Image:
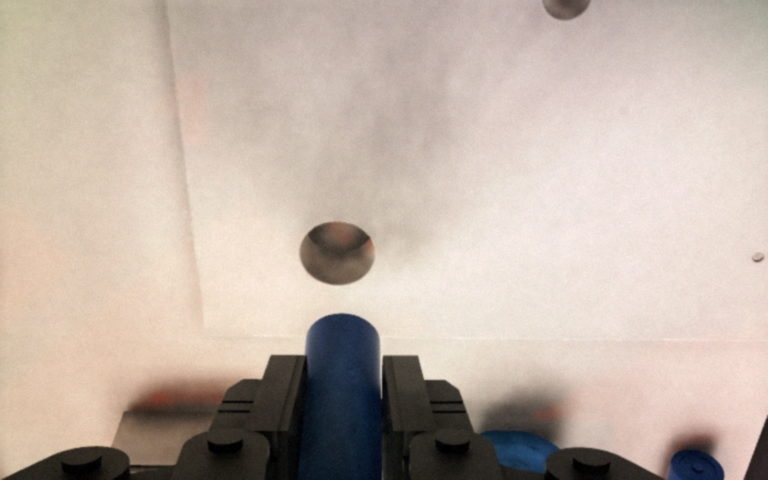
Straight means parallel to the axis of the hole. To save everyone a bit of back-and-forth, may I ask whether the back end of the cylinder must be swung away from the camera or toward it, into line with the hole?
Toward
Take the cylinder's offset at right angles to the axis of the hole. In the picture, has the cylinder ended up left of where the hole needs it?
No
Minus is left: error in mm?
2 mm
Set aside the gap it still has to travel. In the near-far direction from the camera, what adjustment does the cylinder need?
Move it nearer the camera.
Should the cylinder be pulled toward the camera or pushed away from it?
pulled
